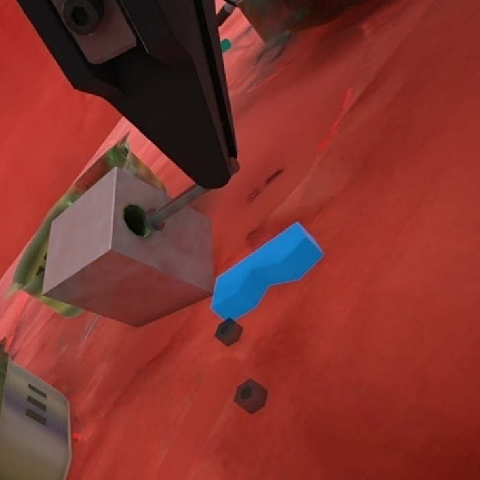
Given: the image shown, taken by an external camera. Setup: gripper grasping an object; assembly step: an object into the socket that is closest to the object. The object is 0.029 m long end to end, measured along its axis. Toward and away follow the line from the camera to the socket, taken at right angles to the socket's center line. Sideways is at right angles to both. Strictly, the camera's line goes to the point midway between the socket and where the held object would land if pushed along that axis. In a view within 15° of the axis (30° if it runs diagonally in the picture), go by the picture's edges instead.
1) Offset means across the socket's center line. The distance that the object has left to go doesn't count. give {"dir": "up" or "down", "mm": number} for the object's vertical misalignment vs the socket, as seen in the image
{"dir": "down", "mm": 2.3}
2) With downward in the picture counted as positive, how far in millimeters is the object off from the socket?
+2.3 mm
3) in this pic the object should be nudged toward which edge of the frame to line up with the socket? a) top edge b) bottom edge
a
